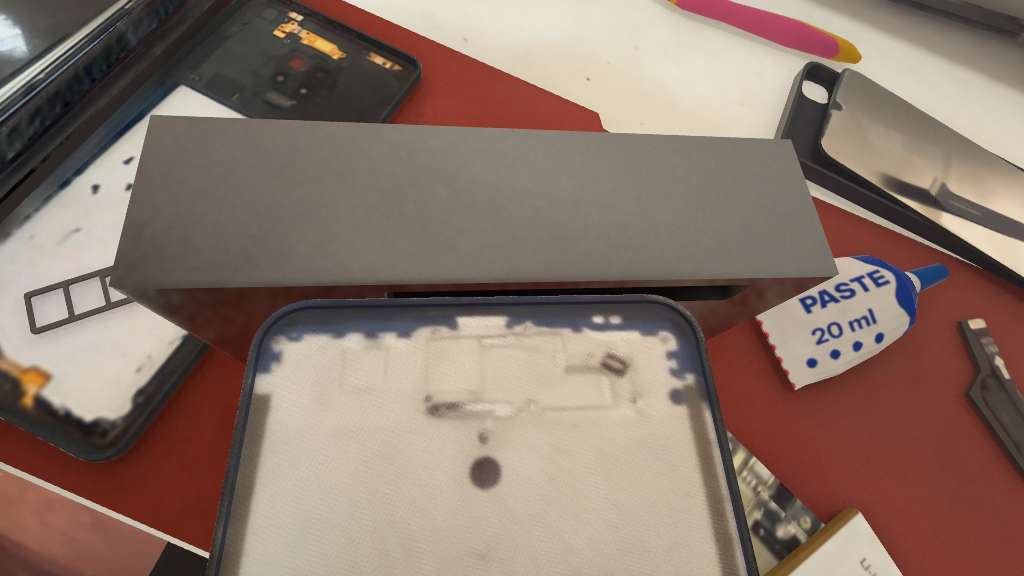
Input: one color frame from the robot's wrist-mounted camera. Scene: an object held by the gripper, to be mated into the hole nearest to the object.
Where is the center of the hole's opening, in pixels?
(574, 296)
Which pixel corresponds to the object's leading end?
(484, 303)
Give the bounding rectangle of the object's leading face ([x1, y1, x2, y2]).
[285, 291, 668, 315]
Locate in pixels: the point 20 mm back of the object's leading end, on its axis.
(487, 414)
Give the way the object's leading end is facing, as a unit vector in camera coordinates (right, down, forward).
[-0.05, -0.90, 0.42]
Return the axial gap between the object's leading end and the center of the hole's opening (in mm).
5
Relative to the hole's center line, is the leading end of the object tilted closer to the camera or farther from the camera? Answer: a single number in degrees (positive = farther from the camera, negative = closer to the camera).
+4
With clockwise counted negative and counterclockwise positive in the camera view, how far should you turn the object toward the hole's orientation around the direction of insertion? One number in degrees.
-4°
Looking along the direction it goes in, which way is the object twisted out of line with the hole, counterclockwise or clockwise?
It's twisted 4° counterclockwise out of line.
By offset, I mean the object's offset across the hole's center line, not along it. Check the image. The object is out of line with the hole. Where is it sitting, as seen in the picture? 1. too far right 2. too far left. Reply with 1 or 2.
2
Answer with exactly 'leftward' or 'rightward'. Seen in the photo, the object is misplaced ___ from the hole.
leftward
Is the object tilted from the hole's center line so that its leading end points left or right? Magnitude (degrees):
1° right
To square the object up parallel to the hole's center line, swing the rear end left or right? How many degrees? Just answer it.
1° right
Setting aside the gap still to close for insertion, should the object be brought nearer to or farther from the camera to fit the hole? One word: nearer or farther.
farther
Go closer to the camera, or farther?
Farther.
